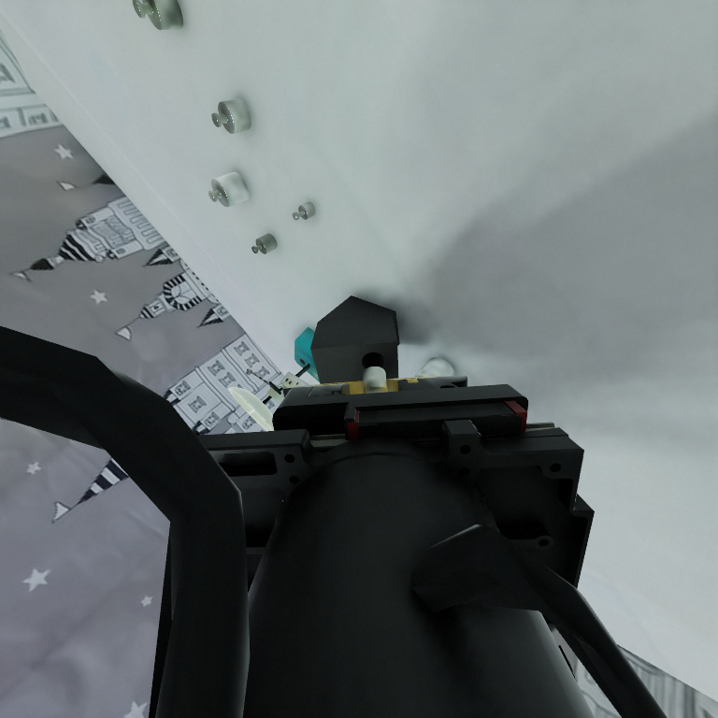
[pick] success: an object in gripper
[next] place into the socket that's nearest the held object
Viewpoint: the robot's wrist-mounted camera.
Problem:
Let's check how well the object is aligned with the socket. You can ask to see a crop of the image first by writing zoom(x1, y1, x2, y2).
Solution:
zoom(340, 310, 440, 410)
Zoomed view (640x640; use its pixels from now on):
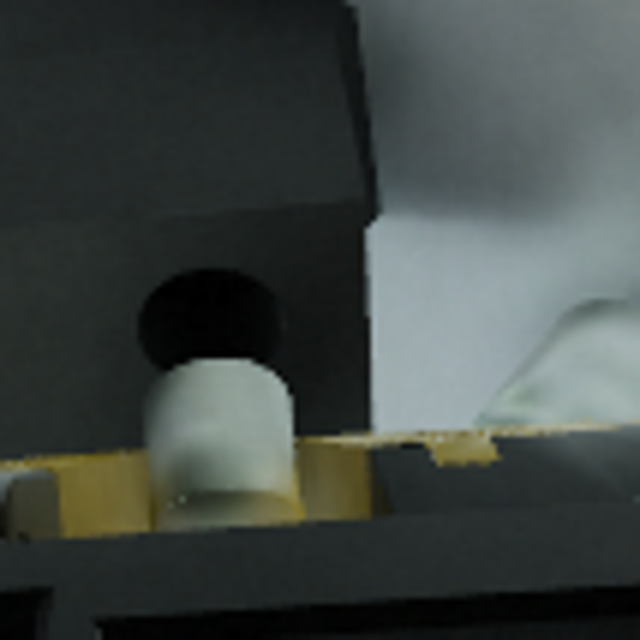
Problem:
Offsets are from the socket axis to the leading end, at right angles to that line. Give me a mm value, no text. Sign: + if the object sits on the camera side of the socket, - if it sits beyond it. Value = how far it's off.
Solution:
-2
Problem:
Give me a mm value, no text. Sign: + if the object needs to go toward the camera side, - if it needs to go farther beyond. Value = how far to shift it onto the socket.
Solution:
2
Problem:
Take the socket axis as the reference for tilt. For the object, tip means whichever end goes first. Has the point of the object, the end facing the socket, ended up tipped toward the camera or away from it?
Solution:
Toward the camera
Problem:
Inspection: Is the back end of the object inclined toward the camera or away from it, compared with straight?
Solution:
The back end is inclined 14.2° away from the camera.
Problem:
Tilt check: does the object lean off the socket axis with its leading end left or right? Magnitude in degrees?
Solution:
Left, 1.2°
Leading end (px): [215, 398]
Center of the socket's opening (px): [210, 328]
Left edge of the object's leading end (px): [142, 404]
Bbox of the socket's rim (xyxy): [137, 268, 285, 385]
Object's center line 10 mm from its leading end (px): [222, 484]
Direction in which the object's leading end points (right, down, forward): [-0.03, -0.78, 0.63]
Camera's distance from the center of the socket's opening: 17.1 cm
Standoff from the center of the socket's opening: 9 mm
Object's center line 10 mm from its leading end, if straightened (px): [219, 468]
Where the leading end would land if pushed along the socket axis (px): [212, 340]
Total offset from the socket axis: 2 mm
